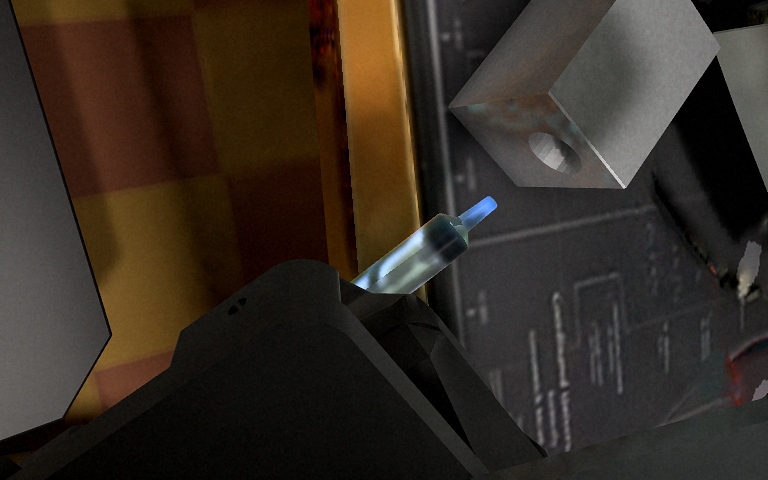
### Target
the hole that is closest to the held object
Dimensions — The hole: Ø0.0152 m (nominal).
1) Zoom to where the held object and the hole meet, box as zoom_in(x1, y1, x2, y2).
zoom_in(290, 110, 630, 450)
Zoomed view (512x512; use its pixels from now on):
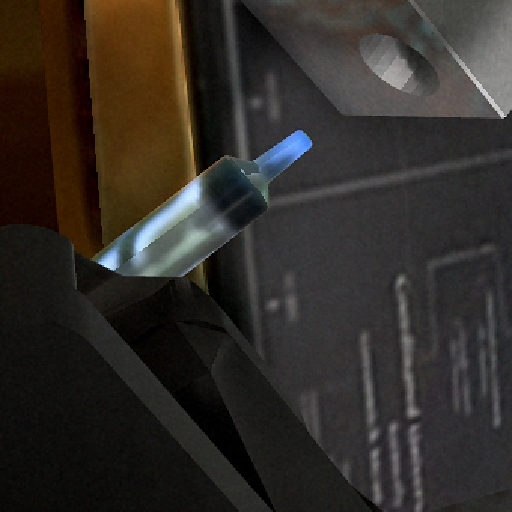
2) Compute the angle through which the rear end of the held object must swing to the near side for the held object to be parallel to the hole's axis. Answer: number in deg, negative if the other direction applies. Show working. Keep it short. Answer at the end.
If it were straight, the held object would be seen about 68° from end-on
It's seen about 82° from end-on
Its rear end leans 82 - 68 = 14° to the far side, so its leading end points to the near side
=> 14
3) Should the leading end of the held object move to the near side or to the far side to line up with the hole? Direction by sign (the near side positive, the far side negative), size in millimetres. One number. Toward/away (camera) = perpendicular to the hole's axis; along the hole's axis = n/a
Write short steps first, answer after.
Leading end at (306, 136), hole at (398, 65)
Gap along the axis ≈ 20.1 mm
Pushed straight in, it lands at (373, 44)
Its miss has a component of 3.1 px to the near side
Scale that way ≈ 2.84 px/mm
Offset = 3.1 / 2.84 = 1.1 mm
=> -1.1
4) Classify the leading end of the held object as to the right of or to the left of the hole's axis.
Left
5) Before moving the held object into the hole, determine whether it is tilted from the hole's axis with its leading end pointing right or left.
Right
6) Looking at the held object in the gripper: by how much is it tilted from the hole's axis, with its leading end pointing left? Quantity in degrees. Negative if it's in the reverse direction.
-16
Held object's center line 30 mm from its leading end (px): (159, 249)
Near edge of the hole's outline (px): (412, 47)
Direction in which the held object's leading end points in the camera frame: [0.79, -0.61, -0.01]
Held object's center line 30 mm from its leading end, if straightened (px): (199, 282)
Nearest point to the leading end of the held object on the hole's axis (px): (332, 157)
